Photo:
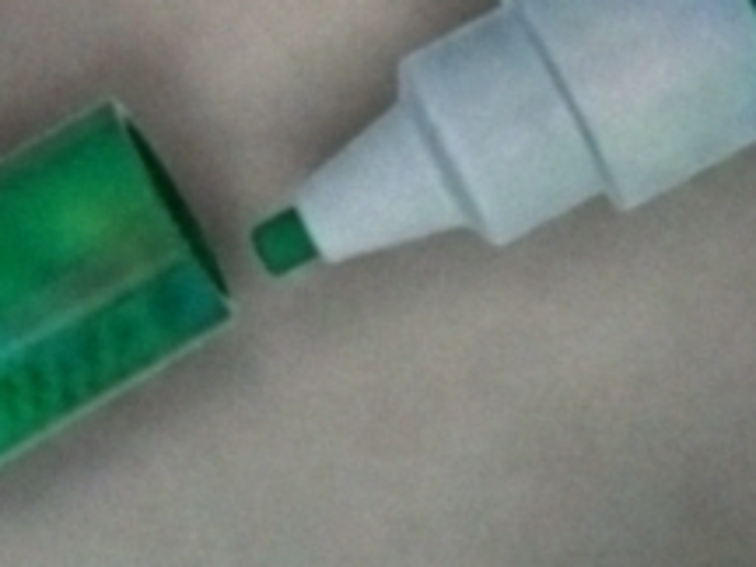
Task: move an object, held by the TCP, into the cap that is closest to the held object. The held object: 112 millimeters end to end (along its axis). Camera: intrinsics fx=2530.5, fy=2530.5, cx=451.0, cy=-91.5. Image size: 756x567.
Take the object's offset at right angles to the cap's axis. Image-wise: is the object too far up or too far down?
Too far down

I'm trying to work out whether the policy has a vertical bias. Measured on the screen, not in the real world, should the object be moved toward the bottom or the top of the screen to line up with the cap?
Top

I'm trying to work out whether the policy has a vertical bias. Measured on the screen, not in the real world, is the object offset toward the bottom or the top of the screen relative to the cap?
Bottom

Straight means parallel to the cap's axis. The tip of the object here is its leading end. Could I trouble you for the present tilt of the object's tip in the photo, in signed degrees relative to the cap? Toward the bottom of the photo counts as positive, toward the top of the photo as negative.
-2.1°
